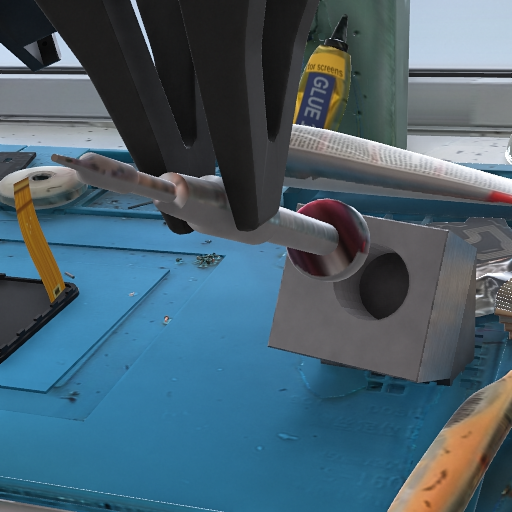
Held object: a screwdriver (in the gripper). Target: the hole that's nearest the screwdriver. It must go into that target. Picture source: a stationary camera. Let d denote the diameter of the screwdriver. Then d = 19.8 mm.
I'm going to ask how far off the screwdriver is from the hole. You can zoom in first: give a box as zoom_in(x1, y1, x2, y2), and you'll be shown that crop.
zoom_in(210, 160, 480, 430)
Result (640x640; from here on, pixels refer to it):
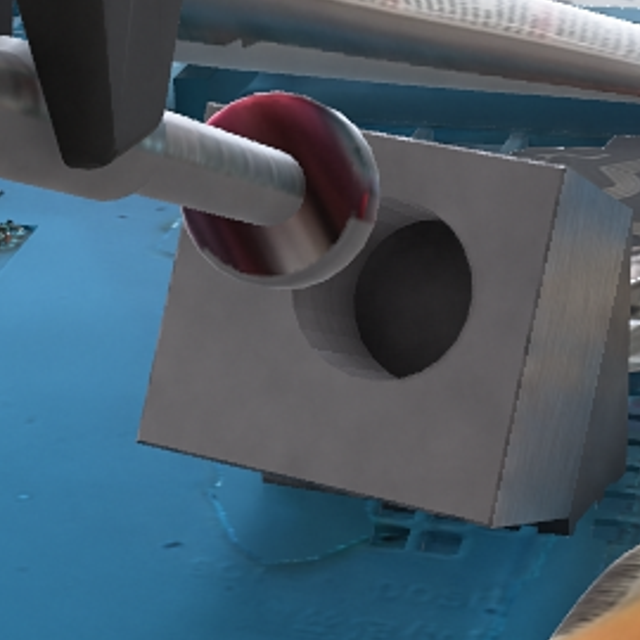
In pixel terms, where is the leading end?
x=288, y=194
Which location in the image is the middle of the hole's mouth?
x=380, y=288
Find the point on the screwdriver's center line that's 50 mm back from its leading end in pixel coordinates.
x=121, y=143
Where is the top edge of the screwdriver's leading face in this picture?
x=287, y=98
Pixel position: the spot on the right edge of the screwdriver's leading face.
x=382, y=190
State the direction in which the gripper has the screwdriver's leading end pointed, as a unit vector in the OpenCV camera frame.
[0.35, 0.07, 0.93]
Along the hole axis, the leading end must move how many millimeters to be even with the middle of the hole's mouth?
Unclear when looking along the axis: roughly 47 to 78 mm. A side view would settle it.
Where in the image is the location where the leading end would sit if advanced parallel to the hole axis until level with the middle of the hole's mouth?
x=407, y=237
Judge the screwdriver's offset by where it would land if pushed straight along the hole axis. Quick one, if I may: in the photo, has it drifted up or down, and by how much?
Up, 6.3 mm
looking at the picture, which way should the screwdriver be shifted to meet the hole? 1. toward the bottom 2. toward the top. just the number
1
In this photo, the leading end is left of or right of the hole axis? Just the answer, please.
right
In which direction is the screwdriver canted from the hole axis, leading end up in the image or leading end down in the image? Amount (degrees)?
up, 1.1°
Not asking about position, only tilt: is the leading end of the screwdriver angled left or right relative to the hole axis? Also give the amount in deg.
left, 0.2°
